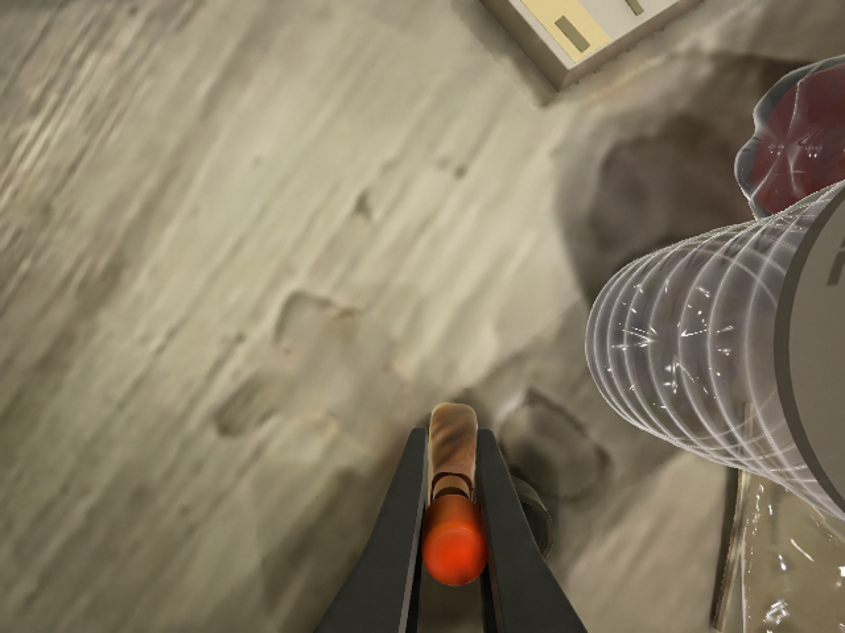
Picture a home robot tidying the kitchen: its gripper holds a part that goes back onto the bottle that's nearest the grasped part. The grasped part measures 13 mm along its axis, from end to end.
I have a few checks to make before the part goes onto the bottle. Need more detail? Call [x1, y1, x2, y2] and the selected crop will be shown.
[380, 440, 520, 580]
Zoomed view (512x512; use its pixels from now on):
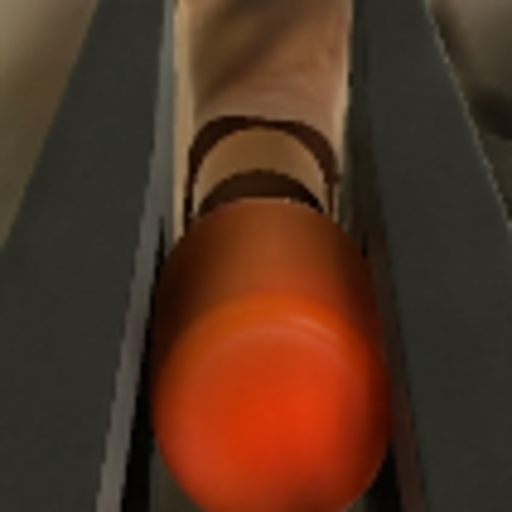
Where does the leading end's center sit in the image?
[265, 300]
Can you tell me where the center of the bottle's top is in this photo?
[260, 241]
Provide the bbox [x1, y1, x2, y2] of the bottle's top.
[189, 169, 331, 313]
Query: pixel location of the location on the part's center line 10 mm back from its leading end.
[270, 388]
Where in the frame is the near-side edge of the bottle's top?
[259, 168]
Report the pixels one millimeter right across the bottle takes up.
15.3
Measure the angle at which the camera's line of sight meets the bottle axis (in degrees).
19.3°
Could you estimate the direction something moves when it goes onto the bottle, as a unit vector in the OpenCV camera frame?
[0.06, 0.04, 1.00]
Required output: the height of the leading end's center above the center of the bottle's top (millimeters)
16.1 mm
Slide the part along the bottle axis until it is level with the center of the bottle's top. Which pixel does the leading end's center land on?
[263, 204]
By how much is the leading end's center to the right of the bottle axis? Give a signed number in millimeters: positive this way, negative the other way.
0.2
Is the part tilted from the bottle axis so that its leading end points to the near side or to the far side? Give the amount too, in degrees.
near side, 3.5°
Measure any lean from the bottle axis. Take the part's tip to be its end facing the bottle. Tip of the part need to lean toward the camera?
No
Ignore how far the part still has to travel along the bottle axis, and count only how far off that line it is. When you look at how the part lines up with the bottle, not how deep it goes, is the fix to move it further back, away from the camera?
Yes
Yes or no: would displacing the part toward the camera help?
No
